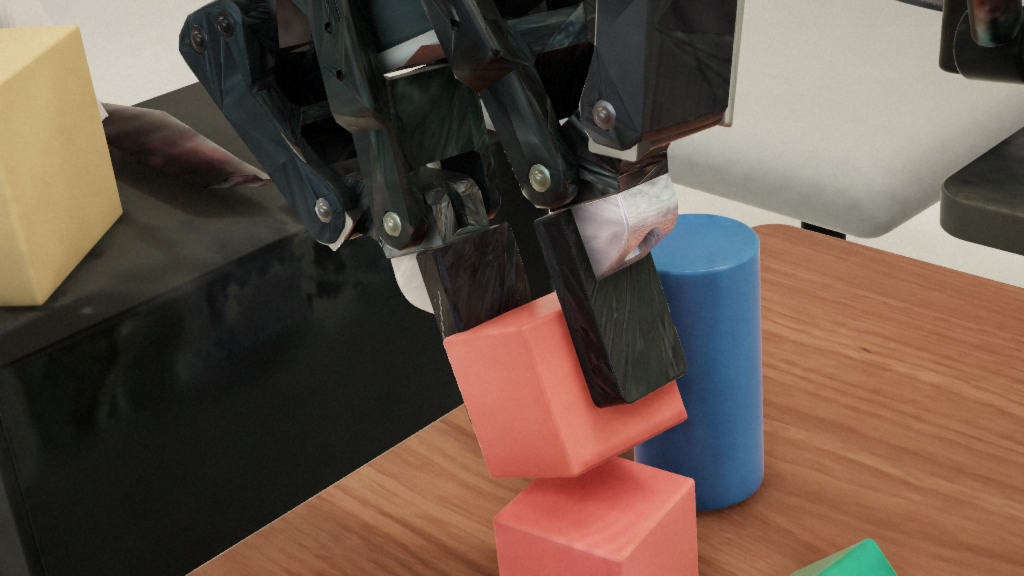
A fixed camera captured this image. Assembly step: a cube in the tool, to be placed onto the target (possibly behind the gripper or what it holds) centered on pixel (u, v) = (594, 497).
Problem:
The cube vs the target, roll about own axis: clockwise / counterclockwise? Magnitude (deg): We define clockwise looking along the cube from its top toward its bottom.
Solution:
Clockwise, 16°
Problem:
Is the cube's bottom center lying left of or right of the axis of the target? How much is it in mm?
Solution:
Left, 0.4 mm
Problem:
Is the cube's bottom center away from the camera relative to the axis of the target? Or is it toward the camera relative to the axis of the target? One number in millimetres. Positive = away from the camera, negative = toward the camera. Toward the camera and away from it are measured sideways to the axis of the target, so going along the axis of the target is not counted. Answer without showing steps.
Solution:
1.9
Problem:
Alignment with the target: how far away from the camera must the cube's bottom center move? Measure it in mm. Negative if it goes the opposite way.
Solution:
-1.9
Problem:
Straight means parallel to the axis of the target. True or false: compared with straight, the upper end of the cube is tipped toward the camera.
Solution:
False
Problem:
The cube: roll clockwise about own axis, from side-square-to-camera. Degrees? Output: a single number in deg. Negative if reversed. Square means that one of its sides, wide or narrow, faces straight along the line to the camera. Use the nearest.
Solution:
-34
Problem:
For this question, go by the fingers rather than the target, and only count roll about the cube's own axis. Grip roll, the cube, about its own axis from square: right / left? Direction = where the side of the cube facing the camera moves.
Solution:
Left
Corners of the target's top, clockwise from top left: (489, 517), (571, 441), (697, 477), (620, 561)
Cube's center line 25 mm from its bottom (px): (547, 328)
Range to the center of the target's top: 28.8 cm
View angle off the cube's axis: 78°
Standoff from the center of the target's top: 10.0 mm
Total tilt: 25°
